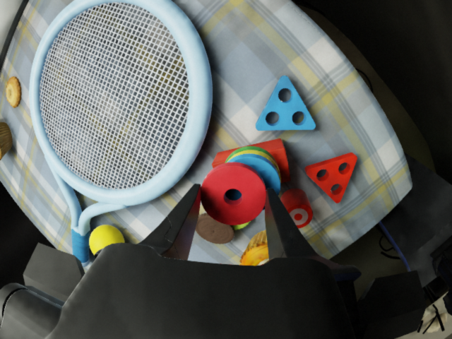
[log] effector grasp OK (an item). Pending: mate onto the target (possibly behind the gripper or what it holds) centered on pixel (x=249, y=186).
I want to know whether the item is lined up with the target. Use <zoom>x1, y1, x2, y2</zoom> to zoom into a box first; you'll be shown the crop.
<zoom>160, 120, 320, 280</zoom>
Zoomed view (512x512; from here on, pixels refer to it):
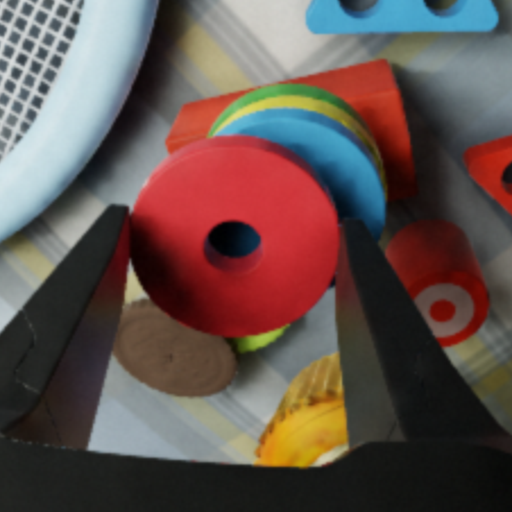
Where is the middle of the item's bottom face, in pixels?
(235, 232)
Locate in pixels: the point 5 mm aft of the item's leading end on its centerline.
(234, 242)
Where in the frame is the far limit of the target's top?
(271, 298)
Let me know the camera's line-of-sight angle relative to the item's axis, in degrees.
25
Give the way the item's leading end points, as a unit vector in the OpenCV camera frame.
[0.07, -0.33, 0.94]
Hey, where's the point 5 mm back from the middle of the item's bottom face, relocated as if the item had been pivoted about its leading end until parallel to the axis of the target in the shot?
(232, 243)
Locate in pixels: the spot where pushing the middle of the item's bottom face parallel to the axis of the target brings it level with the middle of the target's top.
(236, 223)
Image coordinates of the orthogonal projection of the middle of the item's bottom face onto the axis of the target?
(284, 223)
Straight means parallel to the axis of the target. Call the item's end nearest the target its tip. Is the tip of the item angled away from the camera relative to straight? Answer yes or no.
yes
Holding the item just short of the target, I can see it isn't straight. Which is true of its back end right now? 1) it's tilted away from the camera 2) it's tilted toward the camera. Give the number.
2
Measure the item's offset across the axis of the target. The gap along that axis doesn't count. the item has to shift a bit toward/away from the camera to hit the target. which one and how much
toward, 3.6 mm
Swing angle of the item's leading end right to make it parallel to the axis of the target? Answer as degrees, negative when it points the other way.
3
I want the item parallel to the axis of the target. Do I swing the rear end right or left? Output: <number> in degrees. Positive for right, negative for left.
-3
